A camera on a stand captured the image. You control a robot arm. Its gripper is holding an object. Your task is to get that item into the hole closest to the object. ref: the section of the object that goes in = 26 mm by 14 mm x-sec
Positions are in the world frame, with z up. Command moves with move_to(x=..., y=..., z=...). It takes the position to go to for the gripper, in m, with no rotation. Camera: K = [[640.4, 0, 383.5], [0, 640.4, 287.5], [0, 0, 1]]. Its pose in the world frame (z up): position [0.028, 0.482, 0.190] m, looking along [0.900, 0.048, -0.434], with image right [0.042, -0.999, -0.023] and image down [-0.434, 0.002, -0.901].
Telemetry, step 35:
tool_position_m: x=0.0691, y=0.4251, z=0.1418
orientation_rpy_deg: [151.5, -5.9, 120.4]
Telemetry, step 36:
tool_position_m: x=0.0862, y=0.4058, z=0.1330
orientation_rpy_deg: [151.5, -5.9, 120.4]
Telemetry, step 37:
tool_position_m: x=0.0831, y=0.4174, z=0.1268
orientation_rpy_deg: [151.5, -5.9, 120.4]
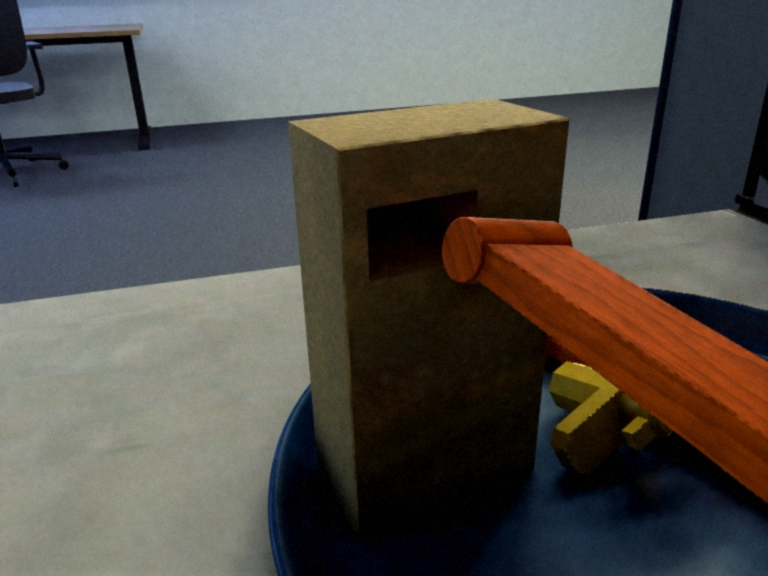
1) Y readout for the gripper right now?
0.4174 m
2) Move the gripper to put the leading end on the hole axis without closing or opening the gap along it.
move_to(x=0.0806, y=0.4222, z=0.1214)
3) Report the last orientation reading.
[151.5, -5.9, 120.4]
